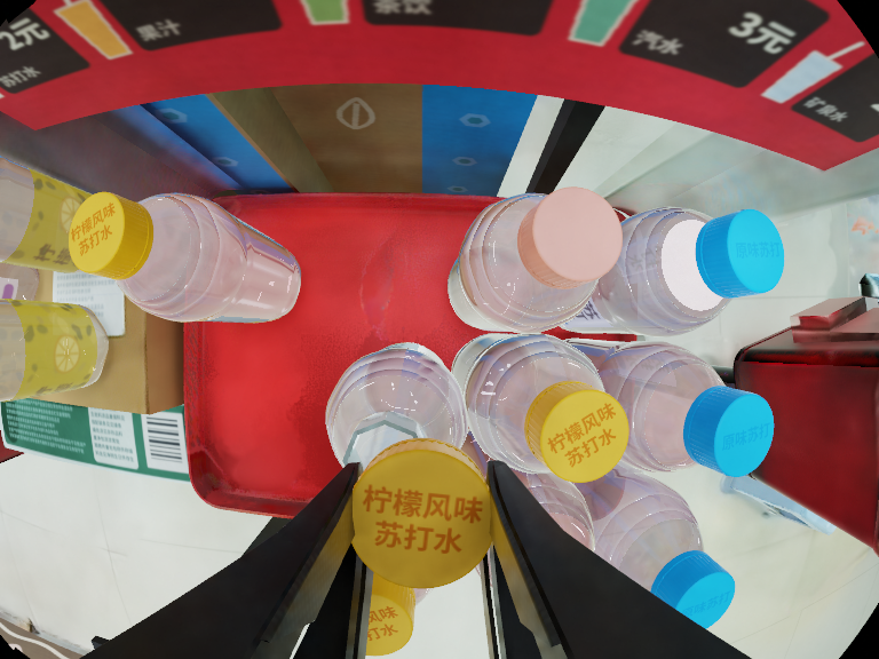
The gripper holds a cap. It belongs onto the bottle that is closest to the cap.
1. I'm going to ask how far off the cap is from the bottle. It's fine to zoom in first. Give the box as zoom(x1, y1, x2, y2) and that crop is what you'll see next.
zoom(270, 370, 550, 650)
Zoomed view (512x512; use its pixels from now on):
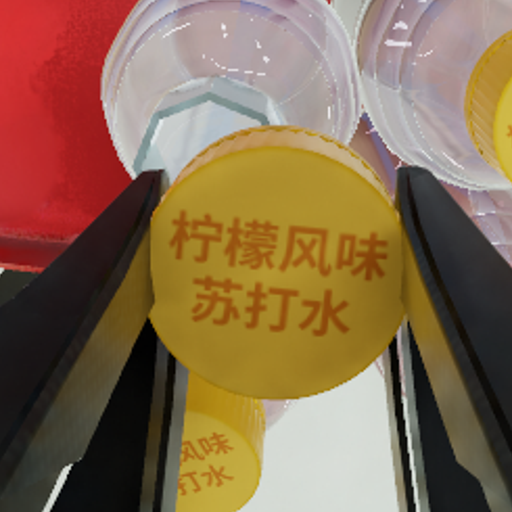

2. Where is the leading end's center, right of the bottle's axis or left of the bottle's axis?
Right

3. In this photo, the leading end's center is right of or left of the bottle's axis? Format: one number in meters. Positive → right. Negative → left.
+0.011

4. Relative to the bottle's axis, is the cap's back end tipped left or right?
Left

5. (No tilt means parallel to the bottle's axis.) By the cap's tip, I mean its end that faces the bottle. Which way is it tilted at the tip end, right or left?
right

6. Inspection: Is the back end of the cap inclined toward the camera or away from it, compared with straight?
The back end is inclined 9° toward the camera.

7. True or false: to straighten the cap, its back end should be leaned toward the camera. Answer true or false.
false
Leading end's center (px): (278, 241)
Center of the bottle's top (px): (210, 168)
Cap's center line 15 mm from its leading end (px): (275, 271)
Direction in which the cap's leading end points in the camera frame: [-0.02, 0.16, 0.99]
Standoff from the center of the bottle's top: 0.028 m
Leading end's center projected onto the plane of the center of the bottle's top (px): (278, 177)
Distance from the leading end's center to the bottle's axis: 0.011 m
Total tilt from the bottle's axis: 9°
